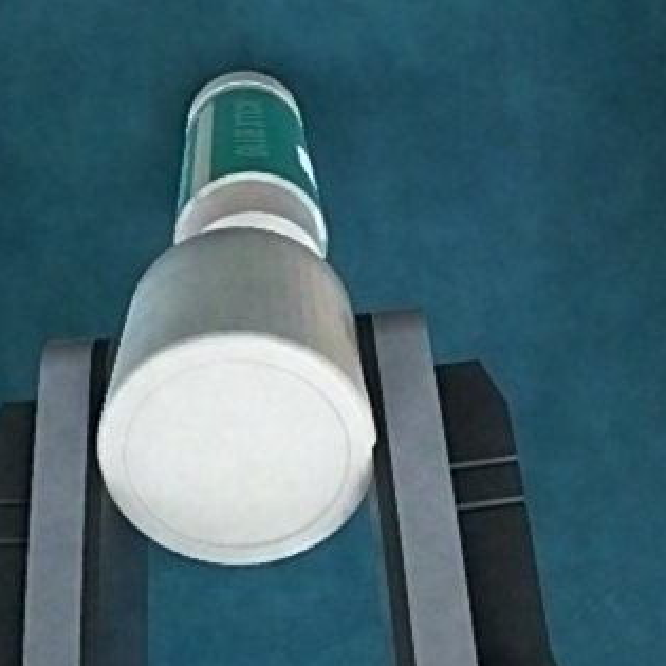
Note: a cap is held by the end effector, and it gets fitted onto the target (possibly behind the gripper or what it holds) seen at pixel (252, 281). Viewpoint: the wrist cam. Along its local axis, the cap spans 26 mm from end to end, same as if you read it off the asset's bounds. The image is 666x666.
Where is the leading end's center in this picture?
(240, 331)

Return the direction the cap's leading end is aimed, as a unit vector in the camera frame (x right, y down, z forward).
[0.02, -0.32, 0.95]

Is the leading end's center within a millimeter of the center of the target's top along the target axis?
no

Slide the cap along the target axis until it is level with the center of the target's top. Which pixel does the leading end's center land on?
(239, 214)

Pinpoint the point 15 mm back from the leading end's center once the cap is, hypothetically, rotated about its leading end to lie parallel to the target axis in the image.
(241, 400)

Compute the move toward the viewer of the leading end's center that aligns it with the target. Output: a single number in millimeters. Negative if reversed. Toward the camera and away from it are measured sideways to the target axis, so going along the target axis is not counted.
-10.7

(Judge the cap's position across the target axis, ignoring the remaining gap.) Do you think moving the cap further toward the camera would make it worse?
Yes

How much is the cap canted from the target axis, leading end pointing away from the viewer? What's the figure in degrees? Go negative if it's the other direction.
1

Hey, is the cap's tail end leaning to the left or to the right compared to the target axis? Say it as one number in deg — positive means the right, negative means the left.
-1

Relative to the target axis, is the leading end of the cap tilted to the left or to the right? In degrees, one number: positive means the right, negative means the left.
1
